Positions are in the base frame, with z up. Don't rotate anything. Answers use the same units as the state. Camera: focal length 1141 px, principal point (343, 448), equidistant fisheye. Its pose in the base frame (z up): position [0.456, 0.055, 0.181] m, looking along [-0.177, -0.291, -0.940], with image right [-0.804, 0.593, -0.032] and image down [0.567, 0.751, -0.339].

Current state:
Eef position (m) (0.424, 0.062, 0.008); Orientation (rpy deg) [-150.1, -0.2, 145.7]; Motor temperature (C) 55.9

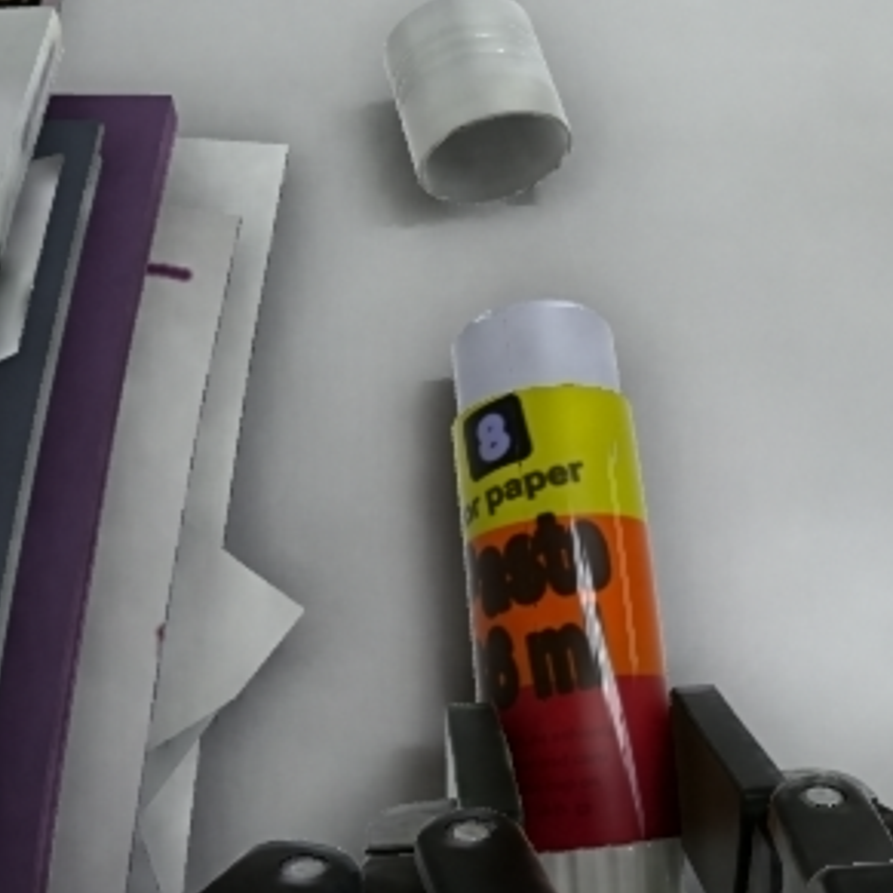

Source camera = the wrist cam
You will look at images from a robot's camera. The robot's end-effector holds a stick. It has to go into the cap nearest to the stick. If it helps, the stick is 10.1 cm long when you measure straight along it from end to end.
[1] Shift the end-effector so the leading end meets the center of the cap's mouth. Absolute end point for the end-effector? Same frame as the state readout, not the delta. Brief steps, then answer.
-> Now at (0.424, 0.062, 0.008)
Move by (-0.017, -0.030, 0.001)
x: 0.424 - 0.017 = 0.407
y: 0.062 - 0.030 = 0.032
z: 0.008 + 0.001 = 0.009
So: (0.407, 0.032, 0.009)
